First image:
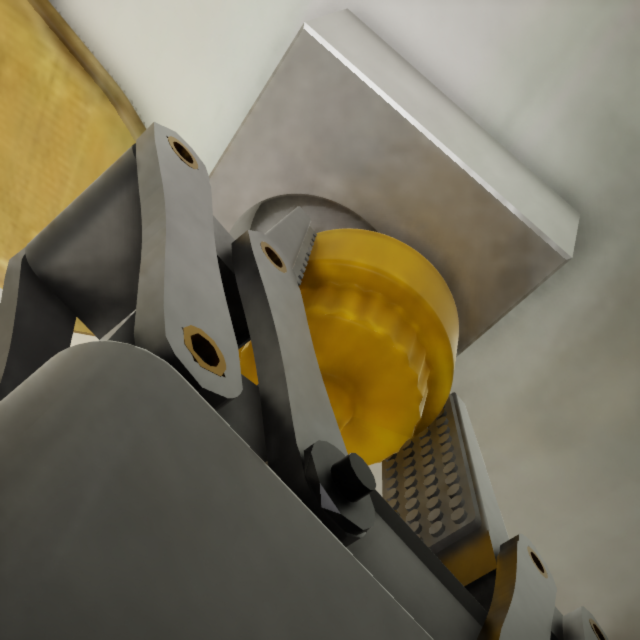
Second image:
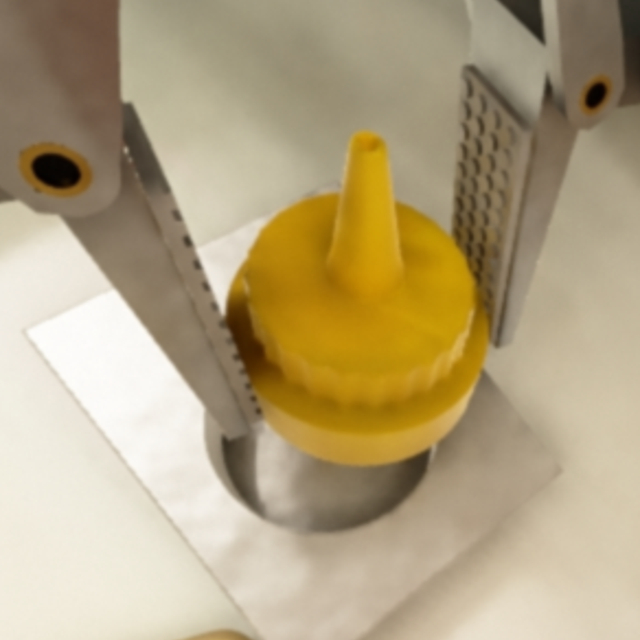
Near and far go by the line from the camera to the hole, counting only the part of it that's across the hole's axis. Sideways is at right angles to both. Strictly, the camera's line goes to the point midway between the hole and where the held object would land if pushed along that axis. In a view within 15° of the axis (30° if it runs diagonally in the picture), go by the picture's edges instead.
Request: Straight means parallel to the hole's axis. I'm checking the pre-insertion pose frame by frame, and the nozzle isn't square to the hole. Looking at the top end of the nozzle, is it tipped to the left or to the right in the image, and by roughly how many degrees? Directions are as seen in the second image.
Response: To the right, about 2°
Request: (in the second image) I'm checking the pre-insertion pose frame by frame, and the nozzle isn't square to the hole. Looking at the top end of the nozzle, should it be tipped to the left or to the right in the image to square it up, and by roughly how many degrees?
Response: To the left, about 2°
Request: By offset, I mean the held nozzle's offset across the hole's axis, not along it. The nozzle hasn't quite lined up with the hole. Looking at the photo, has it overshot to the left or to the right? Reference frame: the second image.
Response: It has overshot to the right.
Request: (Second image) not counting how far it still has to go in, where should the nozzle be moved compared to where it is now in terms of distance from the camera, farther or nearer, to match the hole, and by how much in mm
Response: nearer, 11.9 mm
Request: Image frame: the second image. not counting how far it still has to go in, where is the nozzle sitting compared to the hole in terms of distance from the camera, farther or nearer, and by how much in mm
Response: farther, 11.9 mm
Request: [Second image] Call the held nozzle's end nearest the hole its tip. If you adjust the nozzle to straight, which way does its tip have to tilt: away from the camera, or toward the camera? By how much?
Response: Away from the camera, 8 degrees
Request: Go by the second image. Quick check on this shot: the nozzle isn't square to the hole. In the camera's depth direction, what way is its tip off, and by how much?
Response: Toward the camera, 8°
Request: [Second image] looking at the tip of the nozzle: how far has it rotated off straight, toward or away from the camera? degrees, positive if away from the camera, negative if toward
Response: -8°
